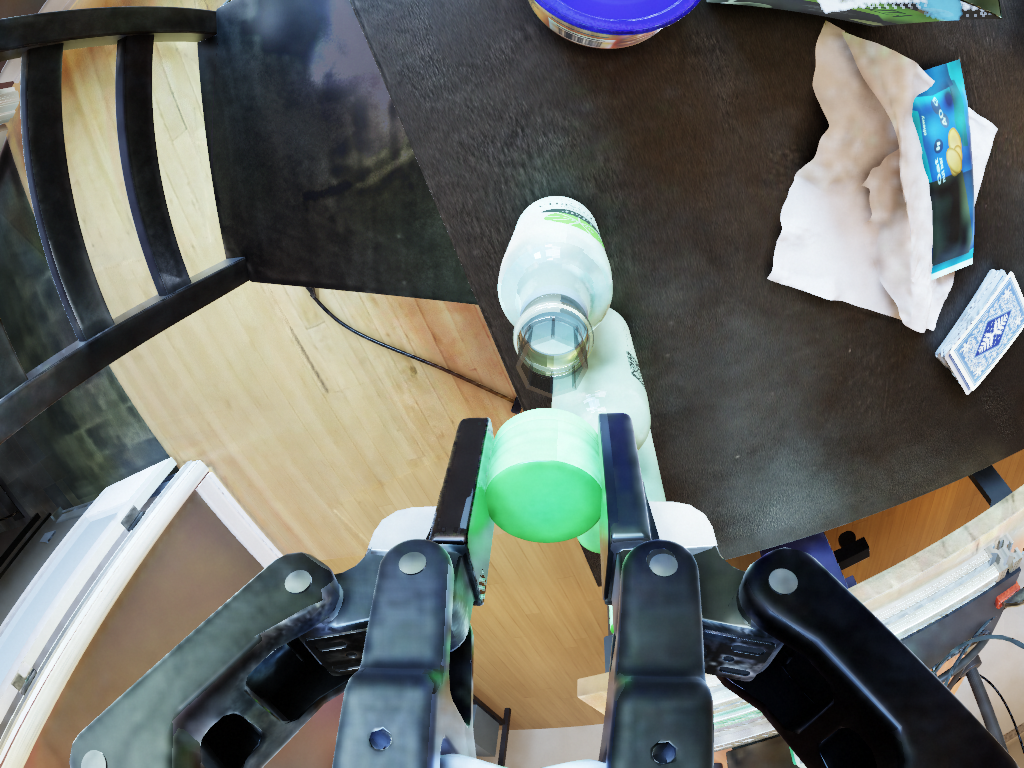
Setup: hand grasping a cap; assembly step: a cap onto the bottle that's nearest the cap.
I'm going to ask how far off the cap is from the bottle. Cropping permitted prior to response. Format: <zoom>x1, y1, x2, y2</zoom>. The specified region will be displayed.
<zoom>410, 290, 680, 560</zoom>
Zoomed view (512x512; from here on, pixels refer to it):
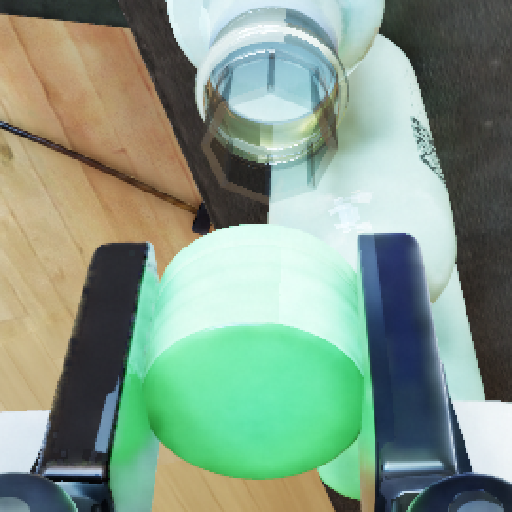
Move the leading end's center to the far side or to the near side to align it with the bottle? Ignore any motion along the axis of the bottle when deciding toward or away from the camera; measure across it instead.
Near side
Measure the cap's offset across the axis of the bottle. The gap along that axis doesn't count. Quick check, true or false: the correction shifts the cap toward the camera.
True
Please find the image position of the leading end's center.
(260, 306)
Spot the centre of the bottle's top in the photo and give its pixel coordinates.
(269, 147)
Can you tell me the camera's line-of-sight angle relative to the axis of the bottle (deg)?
29.4
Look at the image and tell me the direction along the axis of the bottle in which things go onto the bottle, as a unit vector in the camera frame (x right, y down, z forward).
[0.09, -0.52, 0.85]
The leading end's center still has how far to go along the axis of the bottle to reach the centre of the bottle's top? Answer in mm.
32 mm
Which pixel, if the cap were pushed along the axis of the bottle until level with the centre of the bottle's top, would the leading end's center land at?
(267, 174)
